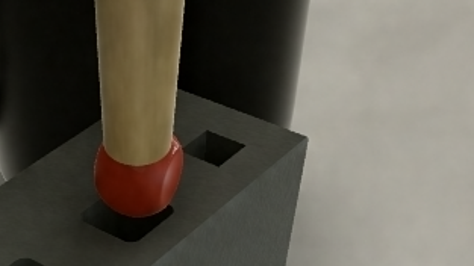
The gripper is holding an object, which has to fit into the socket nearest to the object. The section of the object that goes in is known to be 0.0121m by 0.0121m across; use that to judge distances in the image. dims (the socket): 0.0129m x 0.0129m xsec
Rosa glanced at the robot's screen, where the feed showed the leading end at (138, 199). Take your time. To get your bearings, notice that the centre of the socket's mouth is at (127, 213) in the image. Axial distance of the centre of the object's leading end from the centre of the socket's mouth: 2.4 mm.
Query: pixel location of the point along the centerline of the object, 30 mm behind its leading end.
(140, 37)

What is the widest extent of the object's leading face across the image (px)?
67 px

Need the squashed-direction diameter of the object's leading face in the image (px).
48 px

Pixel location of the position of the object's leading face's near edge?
(138, 223)

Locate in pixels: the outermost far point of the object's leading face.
(138, 175)

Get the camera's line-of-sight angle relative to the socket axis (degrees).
55°

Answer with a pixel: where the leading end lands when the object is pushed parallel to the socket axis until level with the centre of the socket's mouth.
(138, 211)

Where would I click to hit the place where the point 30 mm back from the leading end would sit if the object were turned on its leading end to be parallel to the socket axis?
(139, 20)

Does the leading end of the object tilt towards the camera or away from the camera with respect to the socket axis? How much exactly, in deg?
Away, 9°

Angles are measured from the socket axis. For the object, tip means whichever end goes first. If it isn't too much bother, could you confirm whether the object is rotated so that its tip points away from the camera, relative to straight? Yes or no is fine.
Yes

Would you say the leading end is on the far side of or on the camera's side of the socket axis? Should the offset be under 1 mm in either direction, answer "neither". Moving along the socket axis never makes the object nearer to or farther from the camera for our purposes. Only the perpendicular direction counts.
neither

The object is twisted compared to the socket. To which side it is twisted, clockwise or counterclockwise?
Counterclockwise

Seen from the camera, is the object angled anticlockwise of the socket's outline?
Yes

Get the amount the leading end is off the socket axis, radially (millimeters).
2 mm

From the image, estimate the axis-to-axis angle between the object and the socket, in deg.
9°
